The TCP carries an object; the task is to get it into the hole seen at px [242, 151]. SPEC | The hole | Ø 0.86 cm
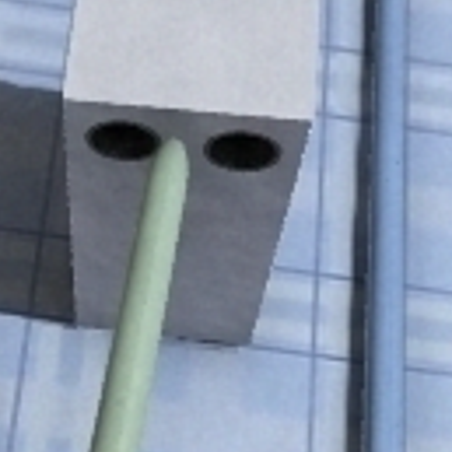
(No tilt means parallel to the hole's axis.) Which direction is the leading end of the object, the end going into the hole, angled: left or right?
right
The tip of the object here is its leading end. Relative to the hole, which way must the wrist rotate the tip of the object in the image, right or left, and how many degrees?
Left, 4 degrees
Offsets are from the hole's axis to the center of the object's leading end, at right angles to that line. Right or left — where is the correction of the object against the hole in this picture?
Right
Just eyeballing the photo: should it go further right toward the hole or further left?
It should go further right.
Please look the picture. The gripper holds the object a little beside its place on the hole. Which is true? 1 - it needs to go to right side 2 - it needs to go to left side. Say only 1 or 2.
1
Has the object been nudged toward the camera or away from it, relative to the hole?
Toward it
